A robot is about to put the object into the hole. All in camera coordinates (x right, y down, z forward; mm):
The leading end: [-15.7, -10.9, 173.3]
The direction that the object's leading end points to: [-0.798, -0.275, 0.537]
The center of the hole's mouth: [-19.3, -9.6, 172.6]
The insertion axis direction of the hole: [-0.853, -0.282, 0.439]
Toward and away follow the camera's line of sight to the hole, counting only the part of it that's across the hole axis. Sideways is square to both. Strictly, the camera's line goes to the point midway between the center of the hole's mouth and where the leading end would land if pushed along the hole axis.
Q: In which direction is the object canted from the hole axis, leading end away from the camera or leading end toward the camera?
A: Away

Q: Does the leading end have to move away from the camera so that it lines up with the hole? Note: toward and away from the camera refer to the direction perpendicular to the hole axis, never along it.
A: No

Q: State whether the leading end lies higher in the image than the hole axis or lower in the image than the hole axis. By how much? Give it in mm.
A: Higher, 2.3 mm
